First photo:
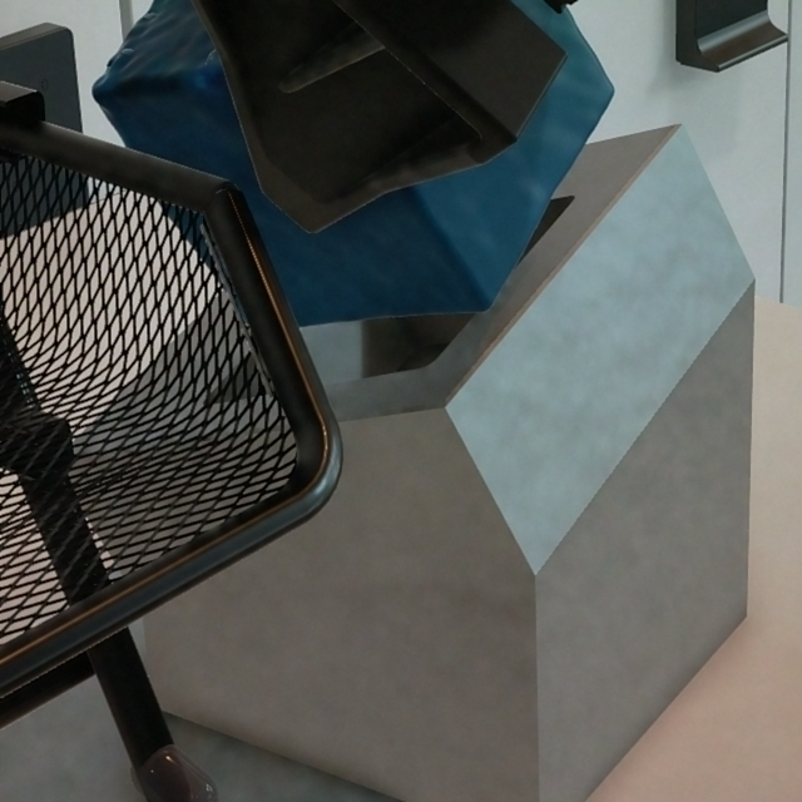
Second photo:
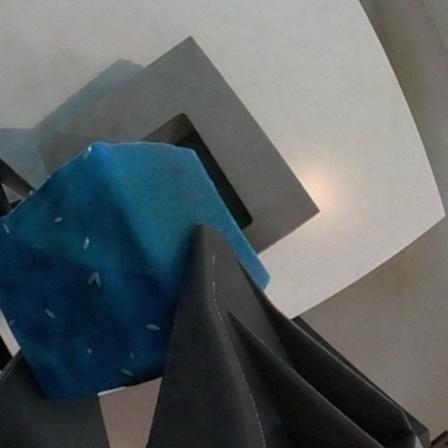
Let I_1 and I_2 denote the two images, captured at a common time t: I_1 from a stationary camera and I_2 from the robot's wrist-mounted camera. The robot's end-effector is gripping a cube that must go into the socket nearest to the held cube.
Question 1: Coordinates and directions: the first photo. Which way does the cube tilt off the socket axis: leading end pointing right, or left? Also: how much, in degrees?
5° right

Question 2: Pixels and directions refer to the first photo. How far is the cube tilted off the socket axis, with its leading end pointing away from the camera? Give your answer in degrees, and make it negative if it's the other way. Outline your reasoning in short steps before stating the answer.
If it were straight, the cube would be seen about 71° from end-on
It's seen about 58° from end-on
Its tail end leans 71 - 58 = 13° closer to the camera, so its leading end points farther from the camera
=> 13

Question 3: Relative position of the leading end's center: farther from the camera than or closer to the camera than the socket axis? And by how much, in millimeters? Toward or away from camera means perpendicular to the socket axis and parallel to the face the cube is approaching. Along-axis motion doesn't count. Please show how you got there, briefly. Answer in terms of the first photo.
The first photo: leading end at [432, 211], socket at [388, 299]
The second photo: leading end at [167, 250], socket at [158, 202]
Let g be the gap along the axis, d the offset away from the first photo's camera, and s the offset to the right in the first photo
s ≈ 15.3 mm
In the first photo it looks 10.6 mm out along the axis: 0.94 g + 0.34 d - 0.01 s = 10.6
In the second photo it looks 16.7 mm across the axis (down is positive): -1.0 d - 0.01 s = 16.7
Solving: g = 17.5 mm, d = -16.9 mm
=> 16.9 mm closer

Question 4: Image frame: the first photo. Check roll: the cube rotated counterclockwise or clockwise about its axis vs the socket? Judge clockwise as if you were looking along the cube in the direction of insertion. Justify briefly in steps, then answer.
Across its leading end, its midline runs from [363, 328] to [497, 101]
Matched to the socket, that would run from [369, 328] to [491, 102]
So it's rolled about 3° clockwise
=> clockwise

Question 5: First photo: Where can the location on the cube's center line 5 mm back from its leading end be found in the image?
[419, 192]

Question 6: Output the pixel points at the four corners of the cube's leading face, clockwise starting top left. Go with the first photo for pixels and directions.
[381, 113], [621, 88], [490, 323], [245, 332]

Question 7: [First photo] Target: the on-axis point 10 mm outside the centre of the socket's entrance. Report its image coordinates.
[365, 256]

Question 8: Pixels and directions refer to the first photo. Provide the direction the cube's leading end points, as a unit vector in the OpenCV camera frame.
[0.48, 0.67, 0.57]

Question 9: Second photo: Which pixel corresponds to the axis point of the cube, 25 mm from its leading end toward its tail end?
[132, 265]

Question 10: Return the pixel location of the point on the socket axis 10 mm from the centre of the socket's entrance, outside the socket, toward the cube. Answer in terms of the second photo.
[150, 200]

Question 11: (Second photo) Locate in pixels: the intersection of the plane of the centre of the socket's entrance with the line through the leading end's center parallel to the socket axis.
[179, 249]

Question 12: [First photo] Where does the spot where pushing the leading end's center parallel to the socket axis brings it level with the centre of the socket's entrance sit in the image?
[472, 289]
